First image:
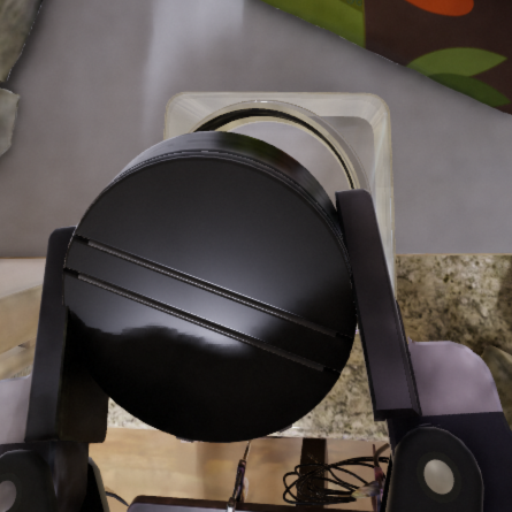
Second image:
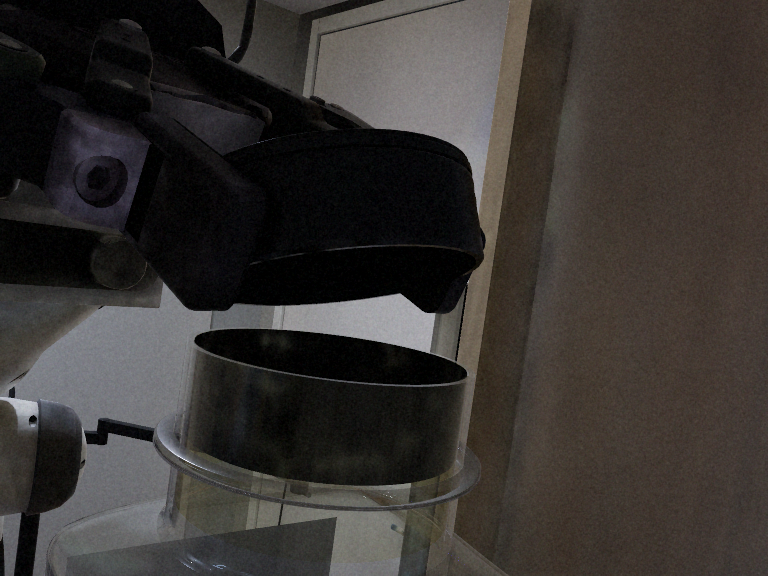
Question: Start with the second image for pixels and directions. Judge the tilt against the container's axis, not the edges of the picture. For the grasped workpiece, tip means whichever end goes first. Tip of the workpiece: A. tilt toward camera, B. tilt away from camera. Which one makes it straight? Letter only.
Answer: B

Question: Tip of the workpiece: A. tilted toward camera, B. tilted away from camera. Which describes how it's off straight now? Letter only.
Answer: A

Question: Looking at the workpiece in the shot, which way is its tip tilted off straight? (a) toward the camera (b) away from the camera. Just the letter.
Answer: a

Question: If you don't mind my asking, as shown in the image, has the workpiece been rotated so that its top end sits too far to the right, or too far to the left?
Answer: Its top end sits 14° too far to the left.

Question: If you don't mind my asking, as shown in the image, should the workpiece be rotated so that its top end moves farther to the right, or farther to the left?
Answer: Its top end should move 14° farther to the right.

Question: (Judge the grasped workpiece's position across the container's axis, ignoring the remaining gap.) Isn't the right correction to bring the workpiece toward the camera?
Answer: Yes

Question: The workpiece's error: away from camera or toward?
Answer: Away from the camera.

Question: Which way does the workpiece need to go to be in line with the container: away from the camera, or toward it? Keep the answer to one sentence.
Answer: It needs to go toward the camera.
